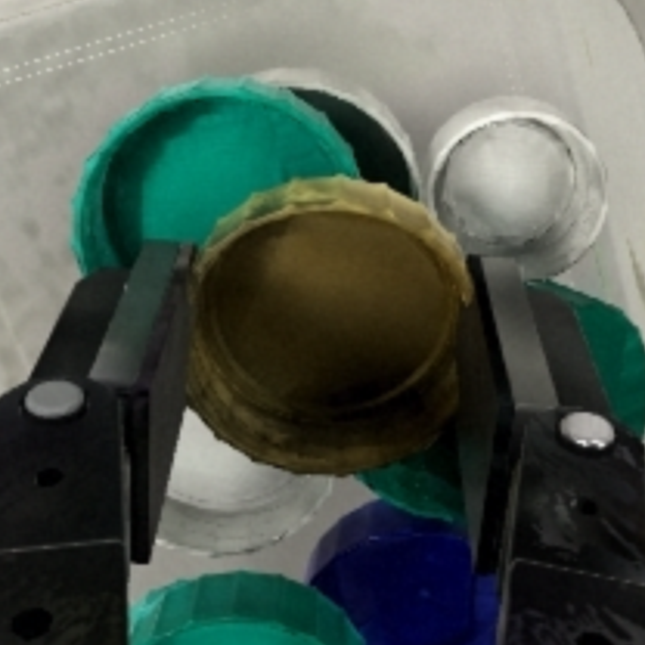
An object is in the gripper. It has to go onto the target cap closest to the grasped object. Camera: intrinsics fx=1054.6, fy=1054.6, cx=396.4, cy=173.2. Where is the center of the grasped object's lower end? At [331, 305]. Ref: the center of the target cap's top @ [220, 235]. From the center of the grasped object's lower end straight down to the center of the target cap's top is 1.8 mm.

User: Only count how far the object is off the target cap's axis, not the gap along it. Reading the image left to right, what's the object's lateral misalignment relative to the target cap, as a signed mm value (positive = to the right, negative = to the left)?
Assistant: +17 mm
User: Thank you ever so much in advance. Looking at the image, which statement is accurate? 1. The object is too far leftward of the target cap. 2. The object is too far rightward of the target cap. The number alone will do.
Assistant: 2
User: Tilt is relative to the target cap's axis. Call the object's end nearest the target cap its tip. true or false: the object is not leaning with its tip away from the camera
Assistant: true
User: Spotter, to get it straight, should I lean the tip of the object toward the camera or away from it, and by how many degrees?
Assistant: Away from the camera, 3°
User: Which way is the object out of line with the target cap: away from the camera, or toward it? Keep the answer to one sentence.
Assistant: It is out of line away from the camera.
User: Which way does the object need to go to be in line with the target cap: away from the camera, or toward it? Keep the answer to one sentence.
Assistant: It needs to go toward the camera.
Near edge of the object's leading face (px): [358, 173]
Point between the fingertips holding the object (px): [331, 308]
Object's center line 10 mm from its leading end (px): [329, 342]
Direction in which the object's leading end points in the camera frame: [-0.04, -0.36, 0.93]
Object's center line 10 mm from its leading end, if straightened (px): [329, 338]
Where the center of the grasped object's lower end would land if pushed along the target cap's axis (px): [331, 300]
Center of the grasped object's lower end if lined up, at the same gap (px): [218, 239]
